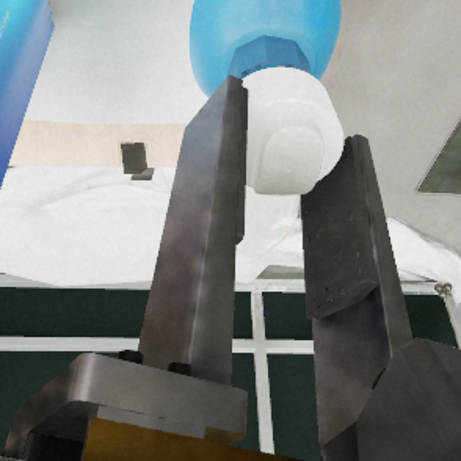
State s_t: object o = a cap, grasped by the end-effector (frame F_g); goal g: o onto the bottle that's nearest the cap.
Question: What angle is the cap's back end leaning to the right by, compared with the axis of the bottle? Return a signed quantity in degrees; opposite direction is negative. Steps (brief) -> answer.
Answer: Leading end at (275, 114)
20 mm back along its center line: (286, 159)
If it were straight, that would be at (282, 168)
The difference has a component of 4.5 px to the right
At about 3.85 px/mm, that's 4.5 / 3.85 = 1.2 mm
Its back end leans asin(1.2 / 20) = 3° that way, so its leading end points to the left
=> 3
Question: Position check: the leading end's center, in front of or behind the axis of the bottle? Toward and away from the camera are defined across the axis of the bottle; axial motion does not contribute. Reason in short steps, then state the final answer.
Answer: Leading end at (275, 114), bottle at (271, 92)
Gap along the axis ≈ 14.8 mm
Pushed straight on, it lands at (271, 79)
Its miss has a component of 13.2 px toward the viewer
Scale that way ≈ 2.33 px/mm
Offset = 13.2 / 2.33 = 5.7 mm
=> In front
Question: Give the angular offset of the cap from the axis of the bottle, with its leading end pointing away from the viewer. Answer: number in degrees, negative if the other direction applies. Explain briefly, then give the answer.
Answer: If it were straight, the cap would be seen about 47° from end-on
It's seen about 37° from end-on
Its back end leans 47 - 37 = 10° toward the viewer, so its leading end points away from the viewer
=> 10
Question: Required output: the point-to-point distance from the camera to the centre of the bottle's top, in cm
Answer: 17.5 cm
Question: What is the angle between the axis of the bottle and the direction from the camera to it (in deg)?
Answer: 44 deg
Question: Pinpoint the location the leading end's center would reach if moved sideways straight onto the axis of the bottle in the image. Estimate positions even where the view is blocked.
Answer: (275, 127)
